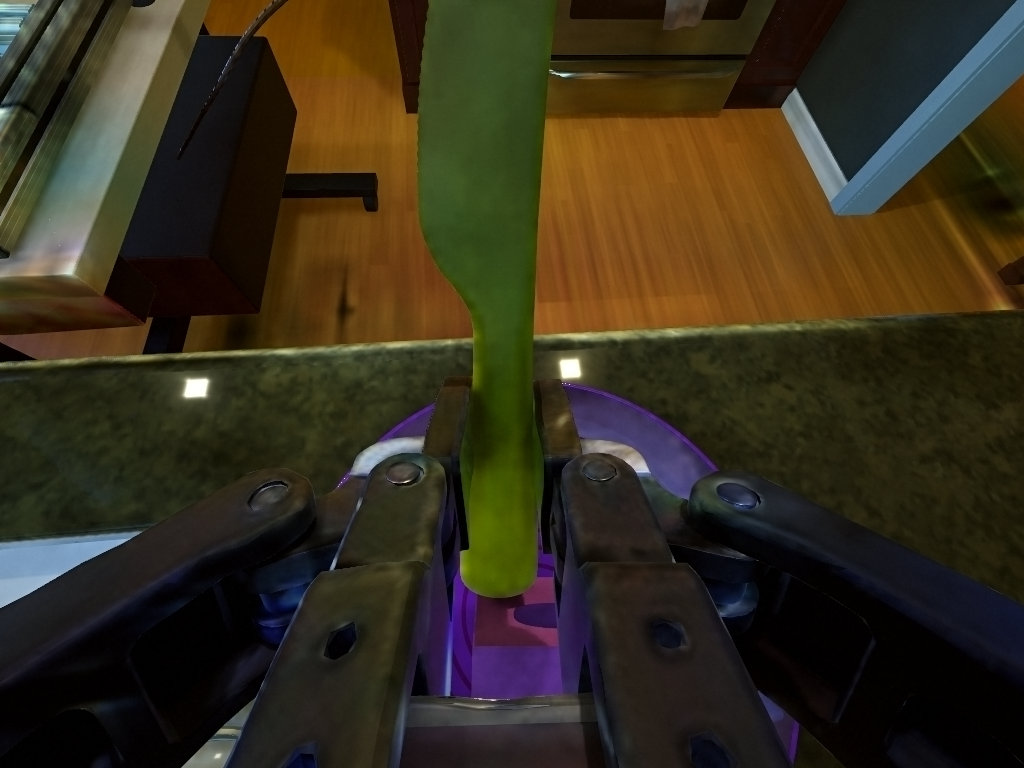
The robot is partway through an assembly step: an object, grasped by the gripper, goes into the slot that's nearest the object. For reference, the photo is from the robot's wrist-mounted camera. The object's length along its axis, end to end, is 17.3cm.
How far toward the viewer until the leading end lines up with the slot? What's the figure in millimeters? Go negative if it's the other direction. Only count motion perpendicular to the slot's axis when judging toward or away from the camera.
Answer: +2.4
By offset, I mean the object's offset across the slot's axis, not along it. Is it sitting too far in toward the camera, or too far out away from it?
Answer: Too far out away from it
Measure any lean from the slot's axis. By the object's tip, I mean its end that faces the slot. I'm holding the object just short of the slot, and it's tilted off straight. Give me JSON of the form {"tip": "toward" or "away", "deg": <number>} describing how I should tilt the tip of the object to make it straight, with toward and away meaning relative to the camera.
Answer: {"tip": "toward", "deg": 20.2}
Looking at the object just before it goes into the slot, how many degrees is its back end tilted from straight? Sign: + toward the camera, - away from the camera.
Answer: +20.2°
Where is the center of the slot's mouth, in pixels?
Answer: [555, 615]
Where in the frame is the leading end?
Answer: [498, 593]
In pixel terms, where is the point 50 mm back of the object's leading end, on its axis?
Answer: [501, 468]
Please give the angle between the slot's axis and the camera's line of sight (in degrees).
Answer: 53.5°
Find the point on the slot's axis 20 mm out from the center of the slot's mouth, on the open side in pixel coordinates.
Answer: [558, 554]
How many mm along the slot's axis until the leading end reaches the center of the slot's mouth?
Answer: 4.3 mm
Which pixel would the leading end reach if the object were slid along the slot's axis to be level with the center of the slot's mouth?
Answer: [498, 605]
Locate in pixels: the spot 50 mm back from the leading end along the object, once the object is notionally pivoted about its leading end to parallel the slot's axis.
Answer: [503, 438]
